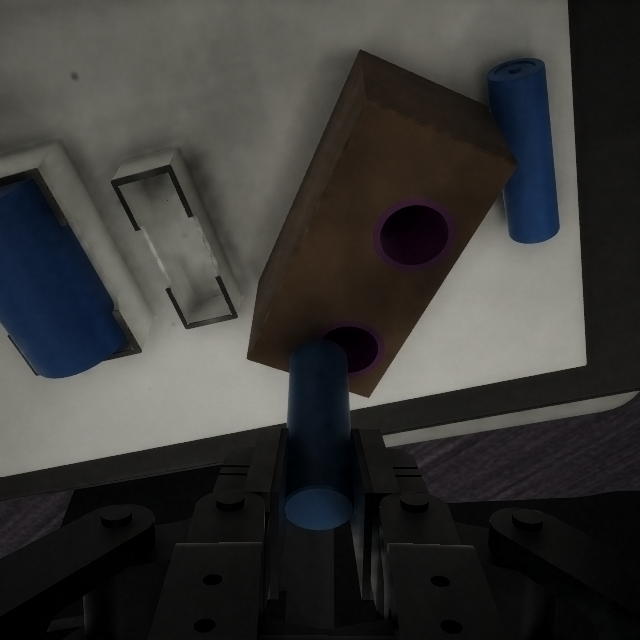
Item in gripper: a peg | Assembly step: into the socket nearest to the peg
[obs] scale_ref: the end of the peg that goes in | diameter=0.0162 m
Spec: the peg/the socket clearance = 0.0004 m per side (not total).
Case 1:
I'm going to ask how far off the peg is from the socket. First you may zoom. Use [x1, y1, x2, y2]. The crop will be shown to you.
[210, 260, 470, 520]
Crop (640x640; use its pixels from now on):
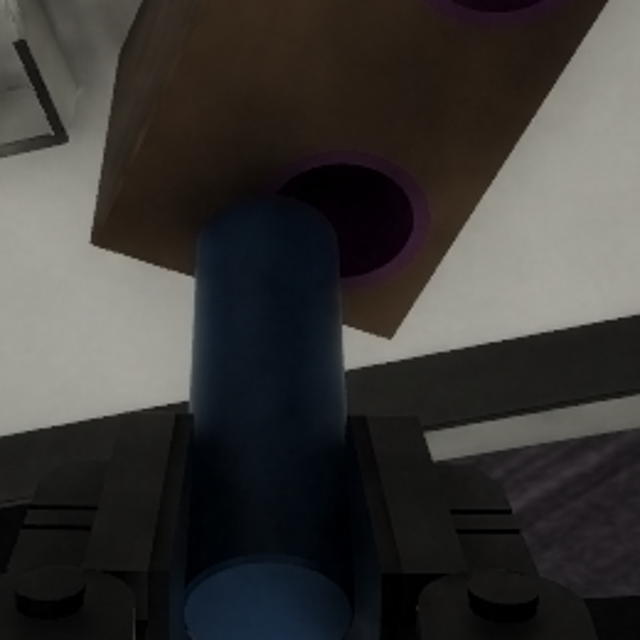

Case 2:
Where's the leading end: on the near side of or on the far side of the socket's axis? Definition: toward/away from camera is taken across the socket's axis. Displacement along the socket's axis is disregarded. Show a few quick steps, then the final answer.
Leading end at [267, 245], socket at [339, 222]
Gap along the axis ≈ 2.0 mm
Pushed straight in, it lands at [267, 234]
Its miss has a component of 11.4 px to the far side
Scale that way ≈ 6.71 px/mm
Offset = 11.4 / 6.71 = 1.7 mm
Answer: far side

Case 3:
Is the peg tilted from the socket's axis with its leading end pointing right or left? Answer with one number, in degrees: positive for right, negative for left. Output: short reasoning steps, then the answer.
Leading end at [267, 245]
30 mm back along its center line: [268, 445]
If it were straight, that would be at [263, 442]
The difference has a component of 5.2 px right
At about 10.08 px/mm, that's 5.2 / 10.08 = 0.5 mm
Its rear end leans asin(0.5 / 30) = 1° that way, so its leading end points left
Answer: -1

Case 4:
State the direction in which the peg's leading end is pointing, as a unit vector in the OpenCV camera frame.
[-0.01, -0.61, 0.79]
